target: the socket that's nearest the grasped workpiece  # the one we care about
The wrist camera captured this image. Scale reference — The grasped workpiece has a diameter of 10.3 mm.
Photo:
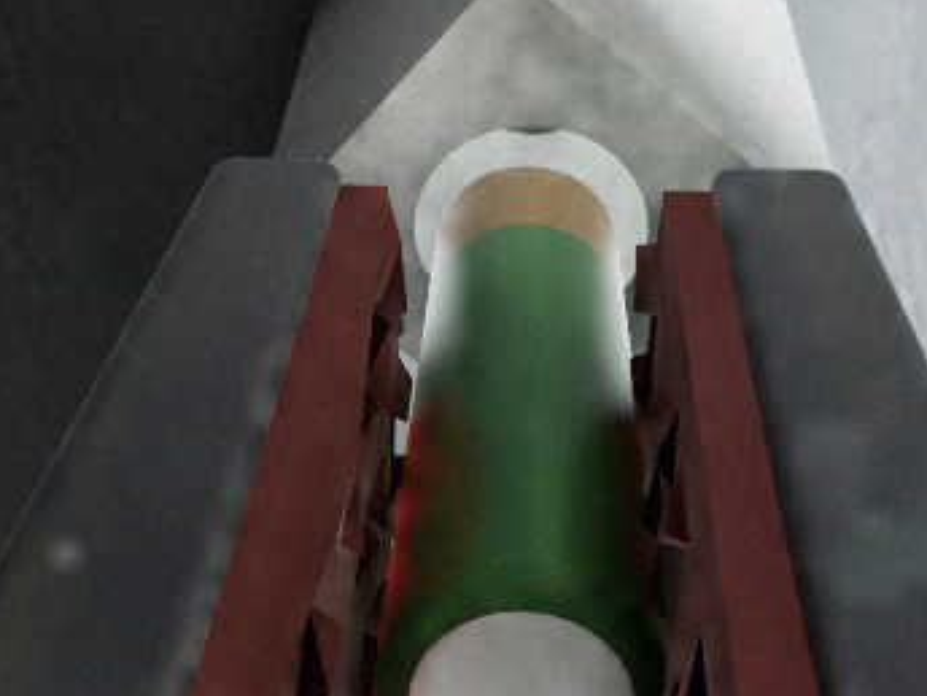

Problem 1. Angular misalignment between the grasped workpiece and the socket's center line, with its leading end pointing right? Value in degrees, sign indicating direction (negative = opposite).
0
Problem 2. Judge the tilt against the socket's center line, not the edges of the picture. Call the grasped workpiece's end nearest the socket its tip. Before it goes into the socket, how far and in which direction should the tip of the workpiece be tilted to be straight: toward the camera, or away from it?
10° toward the camera
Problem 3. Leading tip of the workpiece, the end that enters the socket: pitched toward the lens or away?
Away
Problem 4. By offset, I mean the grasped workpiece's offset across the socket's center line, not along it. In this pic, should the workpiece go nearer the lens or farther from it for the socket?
Farther
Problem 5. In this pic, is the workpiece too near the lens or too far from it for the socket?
Too near
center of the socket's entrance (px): x=530, y=230
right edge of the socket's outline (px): x=648, y=233
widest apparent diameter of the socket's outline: 233 px
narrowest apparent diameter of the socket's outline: 200 px
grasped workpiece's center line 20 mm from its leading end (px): x=524, y=391
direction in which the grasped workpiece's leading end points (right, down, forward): [0.06, -0.40, 0.91]
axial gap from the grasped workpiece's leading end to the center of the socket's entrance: 5 mm
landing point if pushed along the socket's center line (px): x=527, y=199
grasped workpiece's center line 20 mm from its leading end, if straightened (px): x=520, y=451
